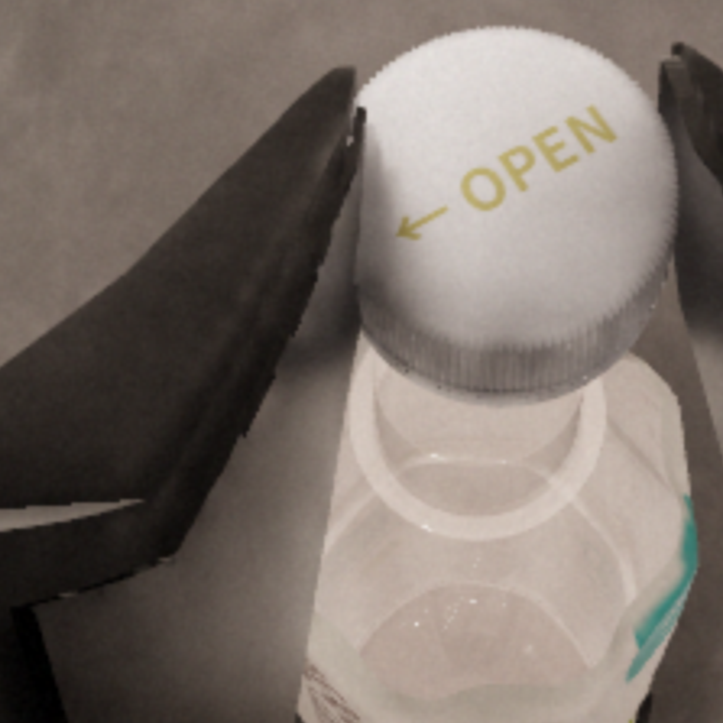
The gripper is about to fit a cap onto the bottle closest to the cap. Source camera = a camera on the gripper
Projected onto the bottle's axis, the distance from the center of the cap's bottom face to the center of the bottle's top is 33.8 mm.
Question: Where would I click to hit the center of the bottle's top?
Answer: [479, 359]

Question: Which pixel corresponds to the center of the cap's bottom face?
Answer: [501, 245]

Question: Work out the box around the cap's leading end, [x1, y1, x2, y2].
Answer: [339, 102, 664, 408]

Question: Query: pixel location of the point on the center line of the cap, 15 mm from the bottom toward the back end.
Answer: [502, 174]

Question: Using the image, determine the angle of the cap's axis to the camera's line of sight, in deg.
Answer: 23°

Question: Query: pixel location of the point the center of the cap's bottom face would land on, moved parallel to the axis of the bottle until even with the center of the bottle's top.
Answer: [495, 395]

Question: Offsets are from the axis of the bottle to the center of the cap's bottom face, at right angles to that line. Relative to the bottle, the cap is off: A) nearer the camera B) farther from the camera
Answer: A

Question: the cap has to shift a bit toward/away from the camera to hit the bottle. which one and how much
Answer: away, 4.2 mm

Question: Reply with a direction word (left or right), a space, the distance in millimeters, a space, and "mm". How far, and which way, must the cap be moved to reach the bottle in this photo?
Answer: left 1.9 mm

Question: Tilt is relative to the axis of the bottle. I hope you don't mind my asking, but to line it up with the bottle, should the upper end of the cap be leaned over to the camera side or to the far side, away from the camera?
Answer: Far side

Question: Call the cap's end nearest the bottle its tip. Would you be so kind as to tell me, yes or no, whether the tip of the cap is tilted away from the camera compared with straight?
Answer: Yes
